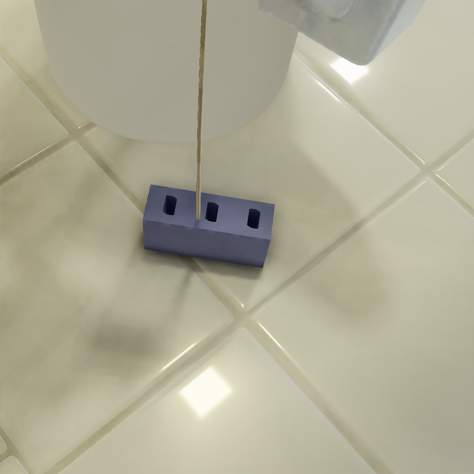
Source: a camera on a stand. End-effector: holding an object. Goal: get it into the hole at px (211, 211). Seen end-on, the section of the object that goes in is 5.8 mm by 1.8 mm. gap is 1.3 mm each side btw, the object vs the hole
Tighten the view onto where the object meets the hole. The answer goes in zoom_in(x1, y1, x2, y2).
zoom_in(130, 160, 230, 260)
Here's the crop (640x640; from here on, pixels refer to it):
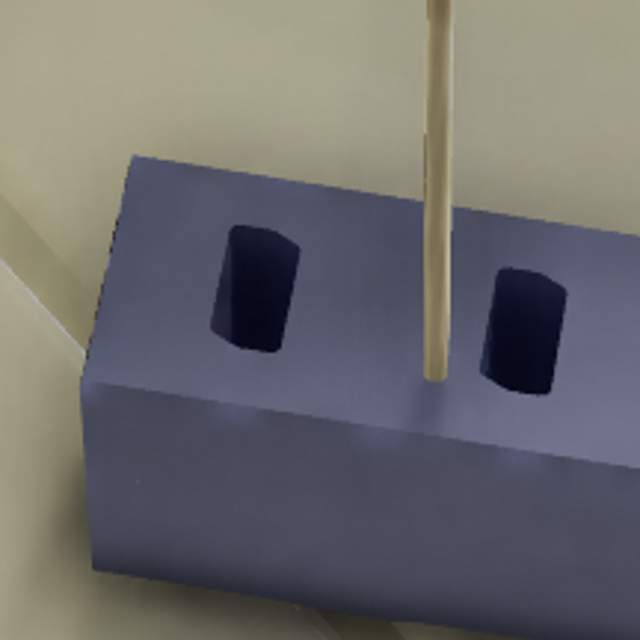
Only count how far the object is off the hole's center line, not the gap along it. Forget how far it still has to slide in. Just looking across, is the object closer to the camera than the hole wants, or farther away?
closer
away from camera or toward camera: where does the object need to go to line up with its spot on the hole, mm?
away from camera, 4.8 mm
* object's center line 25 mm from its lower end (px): (450, 114)
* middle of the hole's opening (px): (524, 331)
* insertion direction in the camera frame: [-0.08, 0.45, 0.89]
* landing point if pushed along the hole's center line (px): (433, 393)
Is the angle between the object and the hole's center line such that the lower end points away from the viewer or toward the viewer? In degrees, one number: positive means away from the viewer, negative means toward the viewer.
-1
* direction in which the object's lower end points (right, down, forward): [-0.08, 0.47, 0.88]
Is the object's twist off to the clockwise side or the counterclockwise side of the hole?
counterclockwise
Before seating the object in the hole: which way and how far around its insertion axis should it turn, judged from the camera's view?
clockwise 6°
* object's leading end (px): (437, 346)
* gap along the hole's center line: 0.0058 m
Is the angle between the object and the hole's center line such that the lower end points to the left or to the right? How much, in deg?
right, 1 degree
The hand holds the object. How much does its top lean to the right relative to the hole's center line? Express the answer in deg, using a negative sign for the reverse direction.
-1
